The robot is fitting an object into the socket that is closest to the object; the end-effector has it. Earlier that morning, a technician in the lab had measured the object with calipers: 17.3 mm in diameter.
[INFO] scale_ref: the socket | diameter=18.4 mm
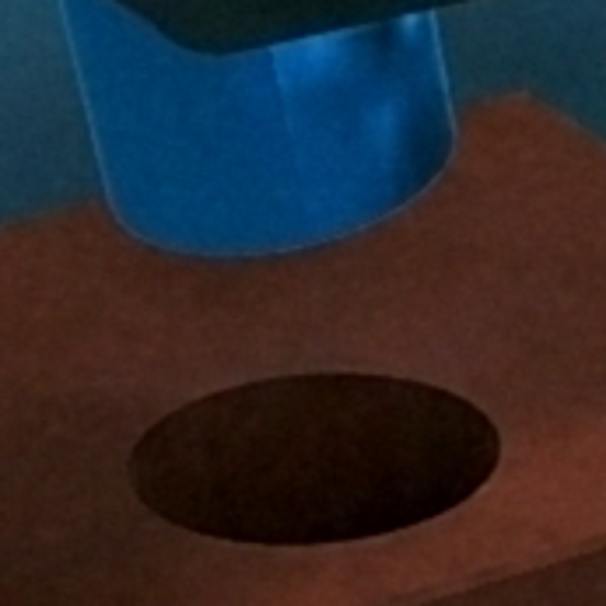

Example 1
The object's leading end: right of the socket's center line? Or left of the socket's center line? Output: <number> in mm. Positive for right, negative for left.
-0.4
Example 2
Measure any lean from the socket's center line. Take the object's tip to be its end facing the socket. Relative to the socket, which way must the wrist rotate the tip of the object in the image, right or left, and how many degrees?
Left, 7 degrees
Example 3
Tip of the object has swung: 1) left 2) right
2
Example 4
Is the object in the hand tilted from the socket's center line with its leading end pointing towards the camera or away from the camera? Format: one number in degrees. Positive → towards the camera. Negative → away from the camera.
-4
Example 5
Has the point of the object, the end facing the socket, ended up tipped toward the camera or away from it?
Away from it
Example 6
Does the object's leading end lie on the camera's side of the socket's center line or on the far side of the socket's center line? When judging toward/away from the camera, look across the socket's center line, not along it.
Far side
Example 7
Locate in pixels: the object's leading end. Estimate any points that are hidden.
[283, 169]
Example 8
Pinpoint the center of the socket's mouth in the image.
[313, 455]
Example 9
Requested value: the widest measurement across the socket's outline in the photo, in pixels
374 px
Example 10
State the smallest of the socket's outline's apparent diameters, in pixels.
170 px
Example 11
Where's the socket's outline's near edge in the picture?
[320, 544]
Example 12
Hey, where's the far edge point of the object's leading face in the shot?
[275, 92]
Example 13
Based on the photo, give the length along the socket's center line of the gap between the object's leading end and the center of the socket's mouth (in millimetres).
12.9 mm
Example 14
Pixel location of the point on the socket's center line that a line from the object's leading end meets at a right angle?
[295, 215]
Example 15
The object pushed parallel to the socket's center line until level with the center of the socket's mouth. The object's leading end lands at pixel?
[301, 405]
